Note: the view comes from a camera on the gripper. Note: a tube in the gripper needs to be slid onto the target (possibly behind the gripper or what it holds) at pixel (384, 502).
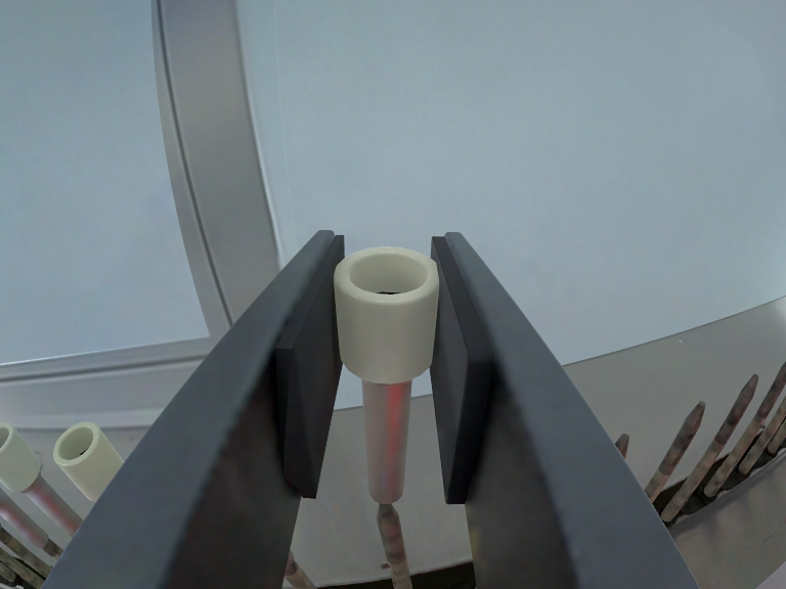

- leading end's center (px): (386, 489)
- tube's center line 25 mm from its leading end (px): (386, 450)
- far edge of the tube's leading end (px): (383, 474)
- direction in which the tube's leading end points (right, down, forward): [-0.02, 0.83, 0.56]
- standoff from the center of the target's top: 9.2 mm
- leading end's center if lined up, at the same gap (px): (381, 489)
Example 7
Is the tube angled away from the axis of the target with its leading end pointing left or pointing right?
left
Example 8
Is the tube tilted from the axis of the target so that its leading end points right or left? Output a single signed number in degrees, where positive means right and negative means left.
-5
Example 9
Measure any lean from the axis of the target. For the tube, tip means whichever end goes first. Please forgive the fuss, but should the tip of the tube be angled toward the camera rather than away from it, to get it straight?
Yes
